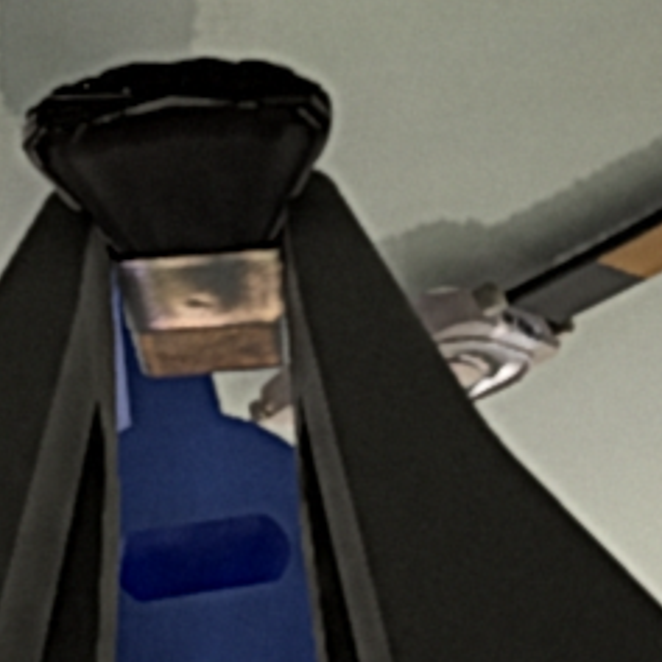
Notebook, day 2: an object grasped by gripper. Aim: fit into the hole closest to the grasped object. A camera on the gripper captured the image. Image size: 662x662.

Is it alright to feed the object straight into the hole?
No. Swing the object's back end 10 degrees right and 4 degrees to the far side, pivoting on its leading end. Roll it 8 degrees counterclockwise, as seen from its back end. Shift the object 0.0040 m right and 0.0083 m to the near side. Then guide it straight in.
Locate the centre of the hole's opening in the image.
(203, 556)
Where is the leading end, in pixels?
(215, 358)
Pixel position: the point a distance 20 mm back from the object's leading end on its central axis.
(196, 244)
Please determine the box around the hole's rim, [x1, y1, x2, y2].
[114, 514, 289, 600]
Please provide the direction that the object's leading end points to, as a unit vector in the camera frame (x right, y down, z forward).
[0.09, 0.57, 0.82]
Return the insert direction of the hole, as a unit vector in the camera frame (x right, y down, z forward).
[-0.09, 0.59, 0.80]
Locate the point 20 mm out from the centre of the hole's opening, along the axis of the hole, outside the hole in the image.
(230, 477)
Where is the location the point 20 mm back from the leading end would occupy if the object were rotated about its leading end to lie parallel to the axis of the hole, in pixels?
(247, 239)
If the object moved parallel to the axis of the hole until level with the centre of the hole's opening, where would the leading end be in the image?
(187, 459)
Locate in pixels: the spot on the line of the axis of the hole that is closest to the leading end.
(234, 466)
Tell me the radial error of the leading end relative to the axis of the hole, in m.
0.0092
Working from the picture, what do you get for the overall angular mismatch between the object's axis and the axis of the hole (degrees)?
11
